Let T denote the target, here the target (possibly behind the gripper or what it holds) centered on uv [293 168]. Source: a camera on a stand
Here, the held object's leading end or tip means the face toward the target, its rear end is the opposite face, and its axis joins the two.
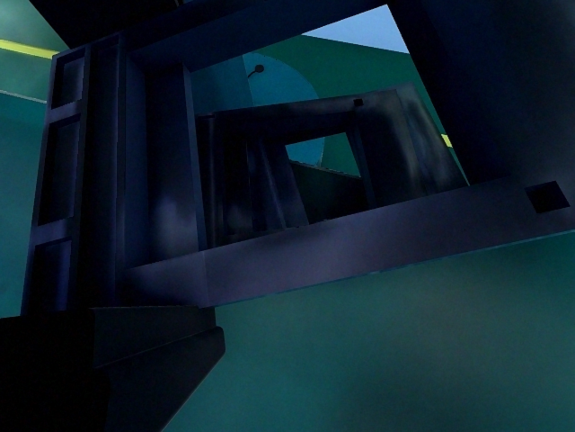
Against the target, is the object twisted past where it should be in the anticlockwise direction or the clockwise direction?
anticlockwise

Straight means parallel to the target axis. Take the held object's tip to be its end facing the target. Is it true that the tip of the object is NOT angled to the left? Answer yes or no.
yes

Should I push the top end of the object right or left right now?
Right

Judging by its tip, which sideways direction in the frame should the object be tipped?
Left

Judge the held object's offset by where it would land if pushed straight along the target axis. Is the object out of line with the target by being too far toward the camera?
Yes

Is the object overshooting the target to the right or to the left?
left

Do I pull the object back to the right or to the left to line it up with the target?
right
